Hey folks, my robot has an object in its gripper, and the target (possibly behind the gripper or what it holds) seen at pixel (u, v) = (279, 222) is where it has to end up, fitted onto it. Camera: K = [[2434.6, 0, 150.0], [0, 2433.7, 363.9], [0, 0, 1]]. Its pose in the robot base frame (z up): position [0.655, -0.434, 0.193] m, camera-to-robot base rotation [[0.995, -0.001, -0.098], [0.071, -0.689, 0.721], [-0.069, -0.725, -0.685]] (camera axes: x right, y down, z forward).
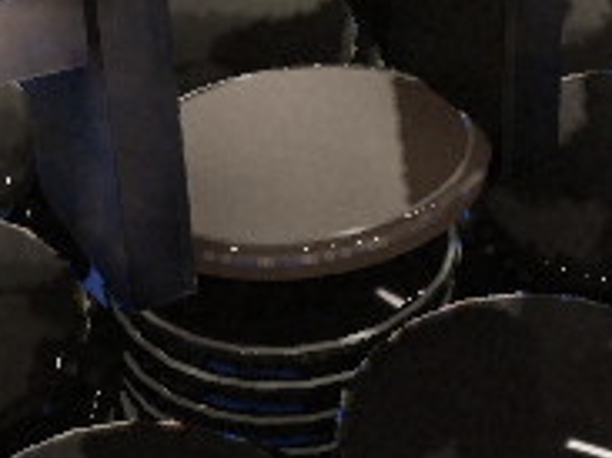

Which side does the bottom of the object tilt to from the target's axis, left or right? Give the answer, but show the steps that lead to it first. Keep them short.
Bottom at (299, 178)
10 mm back along its center line: (288, 88)
If it were straight, that would be at (296, 96)
The difference has a component of 7.8 px left
At about 10.6 px/mm, that's 7.8 / 10.6 = 0.7 mm
Its tail end leans asin(0.7 / 10) = 4° that way, so its bottom points right
So: right

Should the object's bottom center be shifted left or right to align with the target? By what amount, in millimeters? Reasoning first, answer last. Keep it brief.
Bottom at (299, 178), target at (279, 222)
Gap along the axis ≈ 9.8 mm
Pushed straight on, it lands at (302, 255)
Its miss has a component of 21.9 px right
Scale that way ≈ 9.95 px/mm
Offset = 21.9 / 9.95 = 2.2 mm
So: 2.2 mm left

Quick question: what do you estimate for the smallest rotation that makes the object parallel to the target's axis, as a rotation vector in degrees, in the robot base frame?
[9, 5, 0]

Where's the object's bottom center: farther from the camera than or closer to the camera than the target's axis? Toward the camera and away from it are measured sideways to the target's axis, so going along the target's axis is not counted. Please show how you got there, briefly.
Bottom at (299, 178), target at (279, 222)
Gap along the axis ≈ 9.8 mm
Pushed straight on, it lands at (302, 255)
Its miss has a component of 33.6 px closer to the camera
Scale that way ≈ 6.46 px/mm
Offset = 33.6 / 6.46 = 5.2 mm
So: closer

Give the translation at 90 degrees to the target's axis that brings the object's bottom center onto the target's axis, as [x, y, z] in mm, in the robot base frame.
[-2.5, 5.1, 0.0]

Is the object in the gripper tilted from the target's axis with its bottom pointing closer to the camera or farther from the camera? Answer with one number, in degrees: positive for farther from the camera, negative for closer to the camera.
-9

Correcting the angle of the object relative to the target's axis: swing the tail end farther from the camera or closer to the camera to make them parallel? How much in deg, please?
9° closer

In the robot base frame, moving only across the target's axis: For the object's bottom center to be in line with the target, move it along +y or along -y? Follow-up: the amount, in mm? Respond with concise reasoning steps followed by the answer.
Move right ≈ -2.2 mm, along [1.00, 0.05, 0.00]
Move farther from the camera ≈ 5.2 mm, along [-0.05, 1.00, 0.00]
y: -2.2 × 0.05 + 5.2 × 1.0 = 5.1 mm
So: 5.1 mm +y

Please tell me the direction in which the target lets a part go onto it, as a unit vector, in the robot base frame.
[0.00, 0.00, -1.00]

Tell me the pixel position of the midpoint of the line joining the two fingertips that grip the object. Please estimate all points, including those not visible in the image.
(301, 187)

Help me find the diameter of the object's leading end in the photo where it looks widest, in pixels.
378

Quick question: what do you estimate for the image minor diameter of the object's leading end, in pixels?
190

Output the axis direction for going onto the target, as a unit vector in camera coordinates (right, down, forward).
[0.07, 0.72, 0.69]

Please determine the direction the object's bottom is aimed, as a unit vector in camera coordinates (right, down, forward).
[0.14, 0.82, 0.56]
